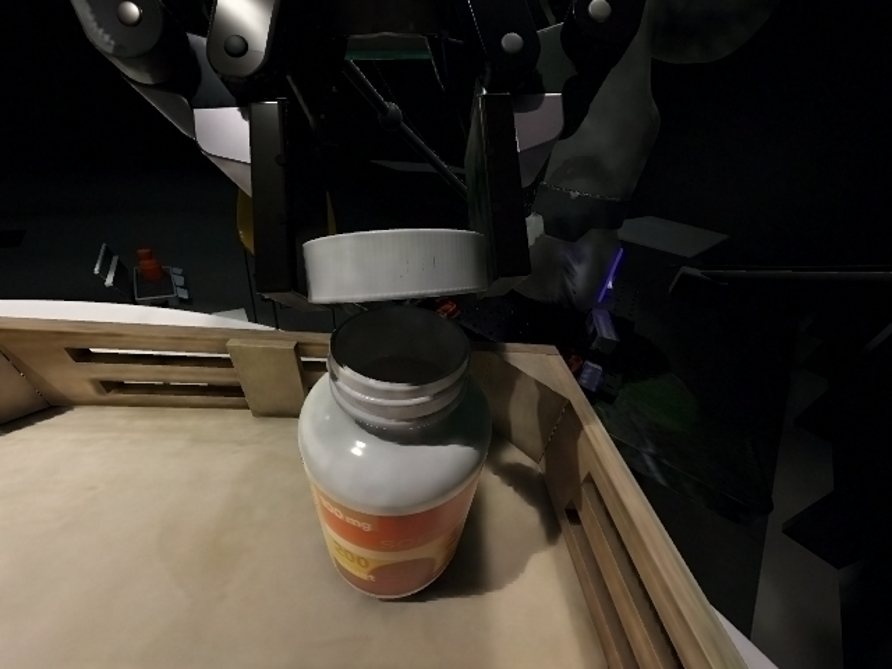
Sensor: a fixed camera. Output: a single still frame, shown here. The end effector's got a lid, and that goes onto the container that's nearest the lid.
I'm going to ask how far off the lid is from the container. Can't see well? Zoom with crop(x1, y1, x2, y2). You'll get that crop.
crop(270, 210, 510, 450)
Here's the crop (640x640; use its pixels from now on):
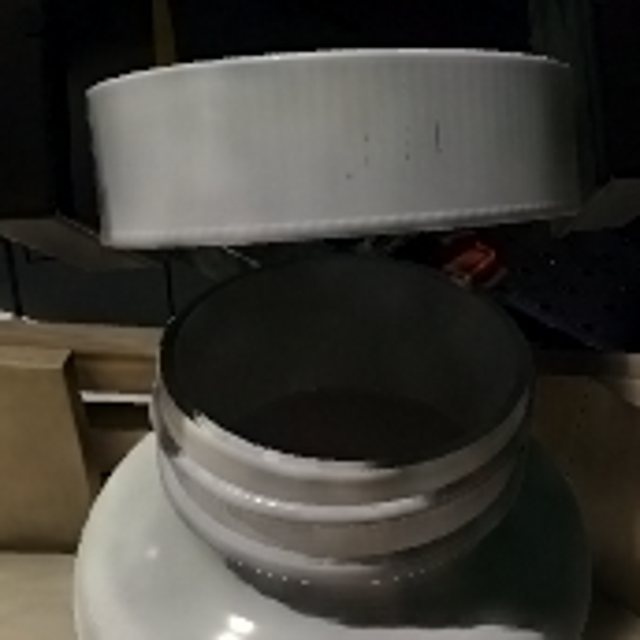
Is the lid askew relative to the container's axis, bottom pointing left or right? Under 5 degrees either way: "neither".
right
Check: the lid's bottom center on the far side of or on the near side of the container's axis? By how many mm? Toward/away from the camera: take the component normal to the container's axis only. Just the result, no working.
0 mm
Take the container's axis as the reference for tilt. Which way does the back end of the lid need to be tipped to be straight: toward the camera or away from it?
The back end needs to be tipped toward the camera.
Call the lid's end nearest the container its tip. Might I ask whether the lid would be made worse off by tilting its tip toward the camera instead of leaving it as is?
Yes
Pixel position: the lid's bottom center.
(352, 225)
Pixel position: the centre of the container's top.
(349, 341)
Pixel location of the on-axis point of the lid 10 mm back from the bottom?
(341, 105)
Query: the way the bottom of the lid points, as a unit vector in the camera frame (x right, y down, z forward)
[0.07, 0.98, 0.17]
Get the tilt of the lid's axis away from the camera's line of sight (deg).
87.9
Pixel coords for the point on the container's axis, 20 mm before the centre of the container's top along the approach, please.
(355, 141)
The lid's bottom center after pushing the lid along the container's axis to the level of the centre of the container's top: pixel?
(349, 343)
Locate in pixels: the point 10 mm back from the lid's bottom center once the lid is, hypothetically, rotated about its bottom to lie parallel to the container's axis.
(355, 112)
